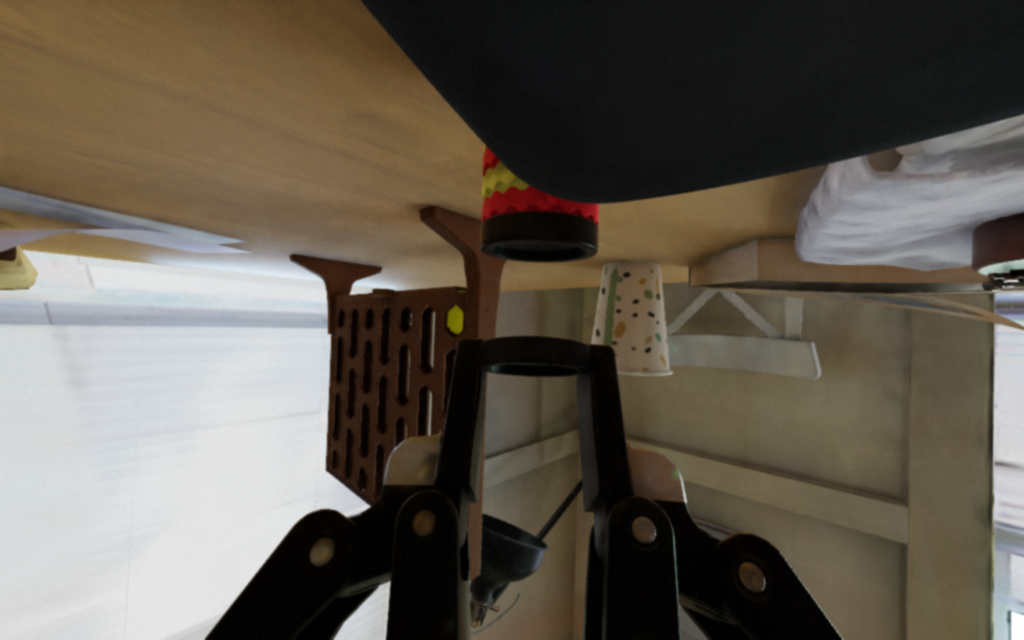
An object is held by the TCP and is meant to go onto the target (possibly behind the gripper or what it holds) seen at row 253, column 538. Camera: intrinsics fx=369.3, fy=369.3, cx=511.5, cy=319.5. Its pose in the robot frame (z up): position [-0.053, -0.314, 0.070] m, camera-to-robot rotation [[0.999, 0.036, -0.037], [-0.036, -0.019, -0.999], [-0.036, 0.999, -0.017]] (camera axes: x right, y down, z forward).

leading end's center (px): (534, 347)
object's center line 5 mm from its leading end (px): (533, 365)
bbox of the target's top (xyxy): [481, 239, 597, 263]
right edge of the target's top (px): (597, 254)
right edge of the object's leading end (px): (590, 349)
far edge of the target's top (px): (537, 263)
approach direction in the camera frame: [0.04, -1.00, 0.02]
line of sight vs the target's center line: 79°
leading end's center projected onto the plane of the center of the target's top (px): (537, 254)
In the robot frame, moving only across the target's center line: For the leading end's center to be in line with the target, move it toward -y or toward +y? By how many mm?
1.5 mm +y
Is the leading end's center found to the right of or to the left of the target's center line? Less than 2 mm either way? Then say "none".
none
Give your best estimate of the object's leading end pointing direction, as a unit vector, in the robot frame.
[0.00, -0.24, -0.97]
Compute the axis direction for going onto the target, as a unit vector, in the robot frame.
[0.00, 0.00, -1.00]
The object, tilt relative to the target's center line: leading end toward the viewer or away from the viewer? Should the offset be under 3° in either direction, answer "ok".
away
